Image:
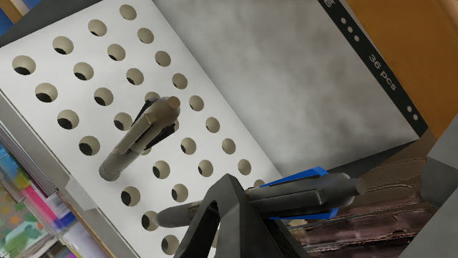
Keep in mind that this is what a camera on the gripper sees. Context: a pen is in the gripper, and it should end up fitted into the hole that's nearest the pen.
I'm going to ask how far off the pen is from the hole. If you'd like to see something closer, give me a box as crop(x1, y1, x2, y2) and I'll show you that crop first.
crop(110, 158, 210, 258)
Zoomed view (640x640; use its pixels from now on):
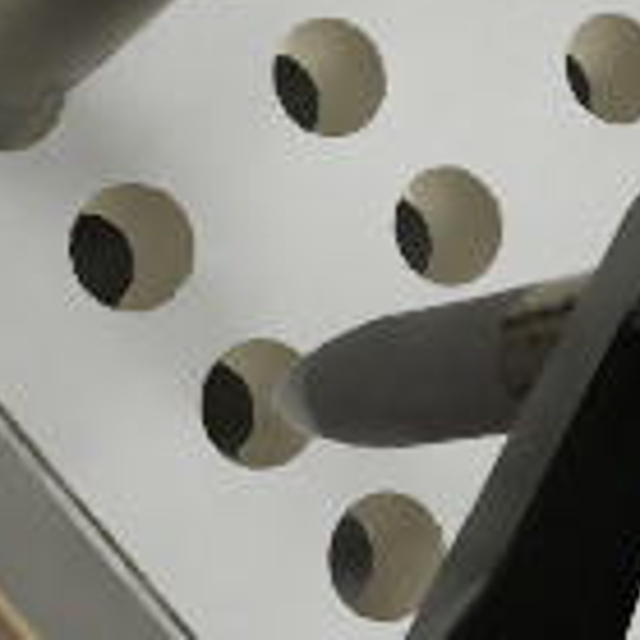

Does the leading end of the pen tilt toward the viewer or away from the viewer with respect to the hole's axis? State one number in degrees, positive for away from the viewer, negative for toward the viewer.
-1

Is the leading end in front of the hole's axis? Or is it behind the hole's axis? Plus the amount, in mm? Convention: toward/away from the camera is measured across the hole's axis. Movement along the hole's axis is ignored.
in front, 2.0 mm

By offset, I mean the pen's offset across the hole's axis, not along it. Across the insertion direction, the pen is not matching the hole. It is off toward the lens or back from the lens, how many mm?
Toward the lens, 2.0 mm.

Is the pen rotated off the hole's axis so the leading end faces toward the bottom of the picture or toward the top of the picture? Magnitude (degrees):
up, 1°

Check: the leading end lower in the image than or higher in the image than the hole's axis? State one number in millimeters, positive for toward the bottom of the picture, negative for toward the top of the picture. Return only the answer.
0.1

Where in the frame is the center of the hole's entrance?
(262,403)

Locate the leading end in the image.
(284,399)

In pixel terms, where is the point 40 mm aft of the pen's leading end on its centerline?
(499,364)

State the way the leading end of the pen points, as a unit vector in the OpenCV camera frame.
[-0.56, 0.25, 0.79]

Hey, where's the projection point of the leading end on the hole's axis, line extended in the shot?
(306,395)

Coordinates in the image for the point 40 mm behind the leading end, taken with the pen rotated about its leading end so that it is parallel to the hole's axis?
(487,360)

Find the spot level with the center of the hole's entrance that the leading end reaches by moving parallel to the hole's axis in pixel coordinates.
(241,408)
